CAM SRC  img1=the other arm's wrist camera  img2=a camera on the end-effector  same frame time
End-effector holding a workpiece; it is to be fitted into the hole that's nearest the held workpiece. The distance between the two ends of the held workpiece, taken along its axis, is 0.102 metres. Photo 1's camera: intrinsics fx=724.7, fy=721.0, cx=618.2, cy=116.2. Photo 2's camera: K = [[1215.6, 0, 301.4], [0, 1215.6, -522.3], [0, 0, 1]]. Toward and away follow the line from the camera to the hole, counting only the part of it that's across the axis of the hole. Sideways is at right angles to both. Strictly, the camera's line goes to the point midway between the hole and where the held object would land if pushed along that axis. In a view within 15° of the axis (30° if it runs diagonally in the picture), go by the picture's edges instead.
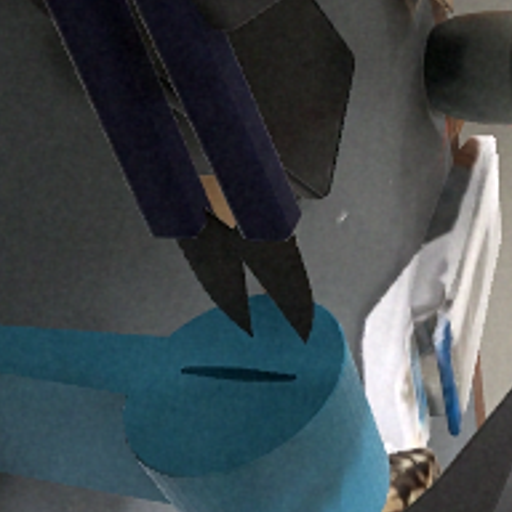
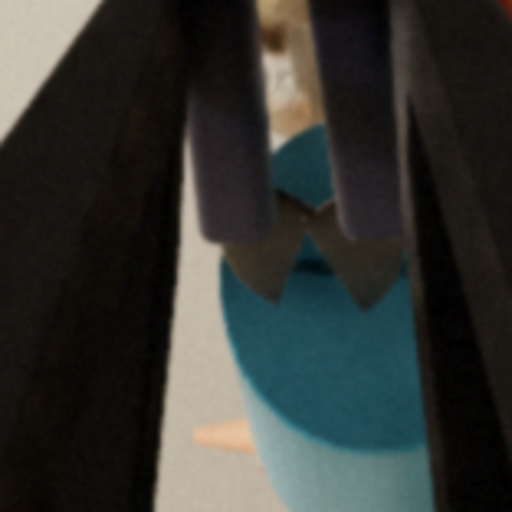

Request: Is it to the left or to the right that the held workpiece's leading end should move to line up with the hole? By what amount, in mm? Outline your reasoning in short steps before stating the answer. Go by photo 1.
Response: Leading end at (279, 341), hole at (238, 374)
Gap along the axis ≈ 3.0 mm
Pushed straight in, it lands at (283, 350)
Its miss has a component of 51.0 px to the right
Scale that way ≈ 5.87 px/mm
Offset = 51.0 / 5.87 = 8.7 mm
=> 8.7 mm left
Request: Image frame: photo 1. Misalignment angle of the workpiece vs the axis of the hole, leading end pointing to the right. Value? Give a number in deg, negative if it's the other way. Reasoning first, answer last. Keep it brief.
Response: Leading end at (279, 341)
50 mm back along its center line: (194, 147)
If it were straight, that would be at (192, 149)
The difference has a component of 2.5 px to the right
At about 7.3 px/mm, that's 2.5 / 7.3 = 0.3 mm
Its rear end leans asin(0.3 / 50) = 0° that way
=> 0
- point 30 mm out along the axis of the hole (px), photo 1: (184, 272)
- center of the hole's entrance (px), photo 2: (368, 267)
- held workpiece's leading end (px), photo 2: (319, 310)
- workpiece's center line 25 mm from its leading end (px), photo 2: (310, 233)
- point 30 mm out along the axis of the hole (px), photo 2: (365, 170)
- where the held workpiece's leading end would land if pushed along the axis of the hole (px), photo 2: (320, 318)
